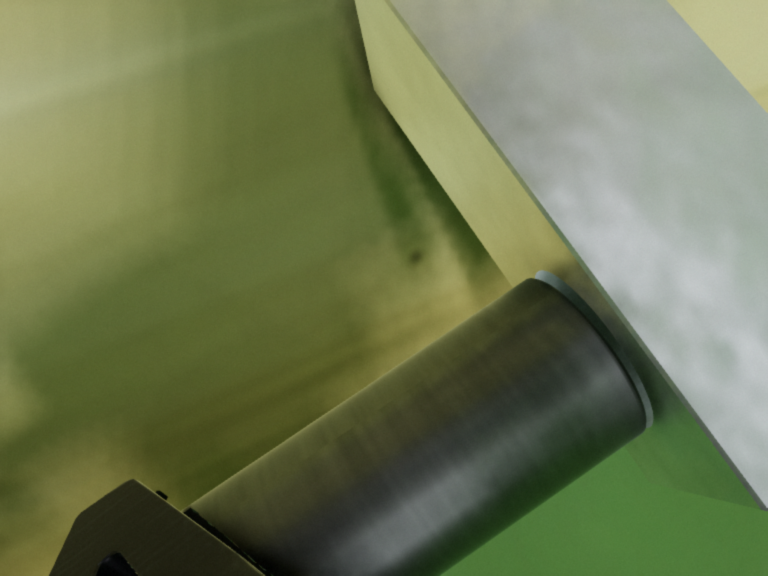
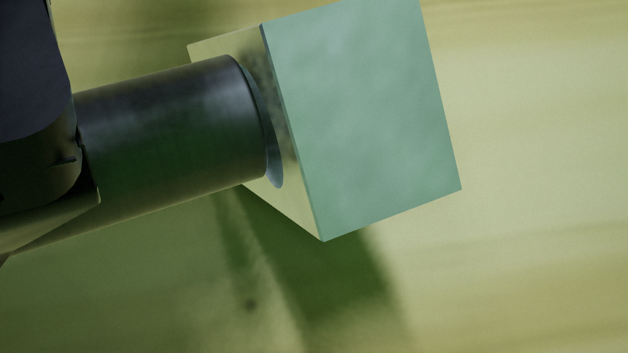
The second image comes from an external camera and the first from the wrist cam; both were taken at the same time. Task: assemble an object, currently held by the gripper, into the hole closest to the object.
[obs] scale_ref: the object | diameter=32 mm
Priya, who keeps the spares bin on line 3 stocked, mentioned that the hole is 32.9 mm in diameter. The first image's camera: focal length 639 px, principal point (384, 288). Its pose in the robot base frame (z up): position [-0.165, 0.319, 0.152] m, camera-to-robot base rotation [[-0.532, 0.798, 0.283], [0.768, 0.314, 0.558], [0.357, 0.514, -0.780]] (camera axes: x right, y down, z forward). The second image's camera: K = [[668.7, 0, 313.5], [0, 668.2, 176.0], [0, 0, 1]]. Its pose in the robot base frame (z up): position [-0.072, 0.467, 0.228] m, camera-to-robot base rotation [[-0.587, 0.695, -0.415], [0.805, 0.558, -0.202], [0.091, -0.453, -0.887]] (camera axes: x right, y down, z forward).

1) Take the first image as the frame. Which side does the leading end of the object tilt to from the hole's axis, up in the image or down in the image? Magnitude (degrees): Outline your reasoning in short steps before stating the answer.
Leading end at (582, 353)
50 mm back along its center line: (340, 519)
If it were straight, that would be at (337, 510)
The difference has a component of 9.1 px down in the image
At about 6.13 px/mm, that's 9.1 / 6.13 = 1.5 mm
Its tail end leans asin(1.5 / 50) = 2° that way, so its leading end points up in the image
Answer: up, 2°
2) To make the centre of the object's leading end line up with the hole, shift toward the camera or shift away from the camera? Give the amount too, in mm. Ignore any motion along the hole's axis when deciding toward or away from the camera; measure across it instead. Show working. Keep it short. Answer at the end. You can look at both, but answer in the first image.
The first image: leading end at (582, 353), hole at (589, 348)
The second image: leading end at (245, 116), hole at (258, 127)
Let g be the gap along the axis, d the offset away from the first image's camera, and s the offset downward in the first image
s ≈ 0.1 mm
In the first image it looks 1.5 mm out along the axis: 0.97 g + 0.24 d = 1.5
In the second image it looks -3.7 mm across the axis (down is positive): 0.99 d + 0.14 s = -3.7
Solving: g = 2.5 mm, d = -3.8 mm
Answer: away, 3.8 mm
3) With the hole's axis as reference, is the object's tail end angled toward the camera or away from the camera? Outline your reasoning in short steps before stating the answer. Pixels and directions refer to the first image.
Leading end at (582, 353)
50 mm back along its center line: (340, 519)
If it were straight, that would be at (337, 510)
The difference has a component of 1.9 px toward the camera
At about 1.22 px/mm, that's 1.9 / 1.22 = 1.6 mm
Its tail end leans asin(1.6 / 50) = 2° that way, so its leading end points away from the camera
Answer: toward
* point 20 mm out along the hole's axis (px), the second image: (182, 151)
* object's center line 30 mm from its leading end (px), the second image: (126, 150)
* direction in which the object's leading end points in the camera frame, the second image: [0.91, -0.30, 0.29]
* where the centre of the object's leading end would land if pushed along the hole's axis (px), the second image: (254, 113)
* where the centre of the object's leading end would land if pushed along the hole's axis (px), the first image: (594, 345)
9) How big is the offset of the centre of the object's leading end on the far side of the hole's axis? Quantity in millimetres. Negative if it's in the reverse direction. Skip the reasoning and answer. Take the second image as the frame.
-0.6
